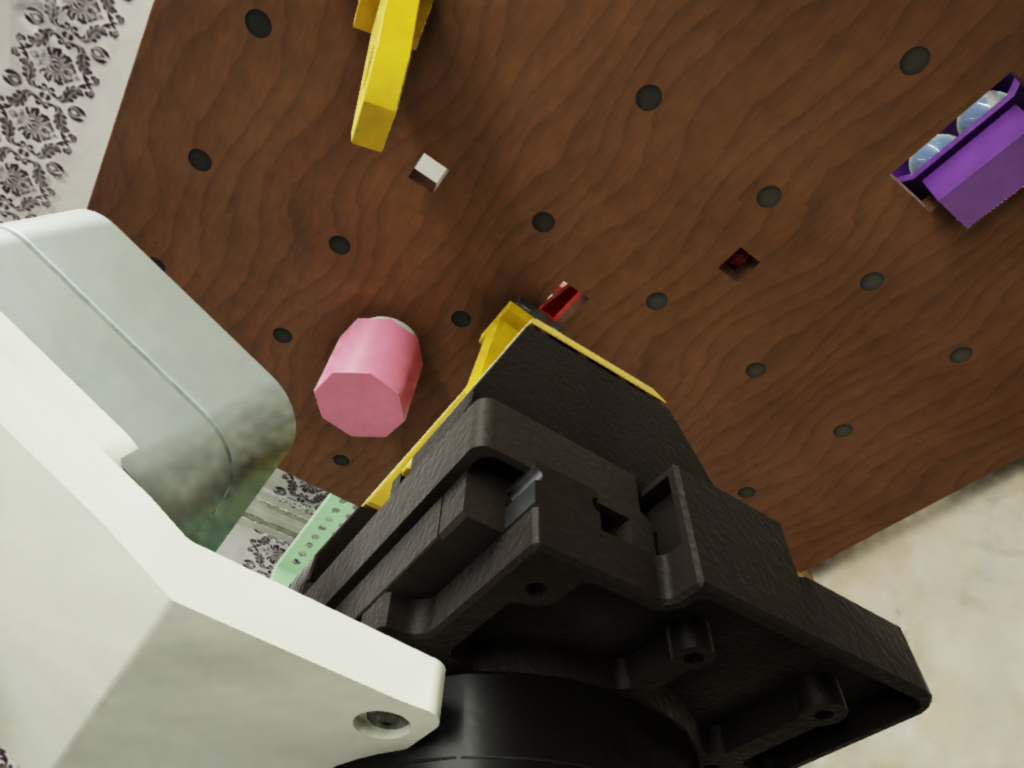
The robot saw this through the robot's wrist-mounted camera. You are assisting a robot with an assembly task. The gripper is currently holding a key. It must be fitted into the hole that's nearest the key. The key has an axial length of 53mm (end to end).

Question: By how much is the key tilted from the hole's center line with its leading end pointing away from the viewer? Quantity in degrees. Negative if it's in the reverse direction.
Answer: 5.9
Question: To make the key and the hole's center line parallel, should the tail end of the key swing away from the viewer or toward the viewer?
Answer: Away
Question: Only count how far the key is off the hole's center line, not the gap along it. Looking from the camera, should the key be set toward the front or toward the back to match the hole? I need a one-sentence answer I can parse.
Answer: It should be set toward the front.
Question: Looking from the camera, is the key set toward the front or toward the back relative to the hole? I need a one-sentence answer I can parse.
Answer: It is set toward the back.
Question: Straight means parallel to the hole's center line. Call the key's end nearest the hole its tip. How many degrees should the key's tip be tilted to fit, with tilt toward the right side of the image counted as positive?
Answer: -5.2°
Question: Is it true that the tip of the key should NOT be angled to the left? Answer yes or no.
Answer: no
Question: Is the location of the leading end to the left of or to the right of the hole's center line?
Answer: Left
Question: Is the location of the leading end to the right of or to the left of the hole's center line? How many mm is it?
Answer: 5 mm left
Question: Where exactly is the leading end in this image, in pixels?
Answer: (538, 316)
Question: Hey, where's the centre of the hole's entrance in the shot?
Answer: (556, 310)
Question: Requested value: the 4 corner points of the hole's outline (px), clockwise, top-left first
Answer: (564, 281), (588, 297), (549, 337), (525, 322)
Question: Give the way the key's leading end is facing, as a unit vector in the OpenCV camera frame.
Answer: [0.16, -0.57, 0.80]
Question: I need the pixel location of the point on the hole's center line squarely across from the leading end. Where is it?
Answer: (556, 314)
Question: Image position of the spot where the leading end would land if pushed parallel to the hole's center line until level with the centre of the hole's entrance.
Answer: (539, 311)
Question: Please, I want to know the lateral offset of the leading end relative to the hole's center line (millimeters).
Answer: 5
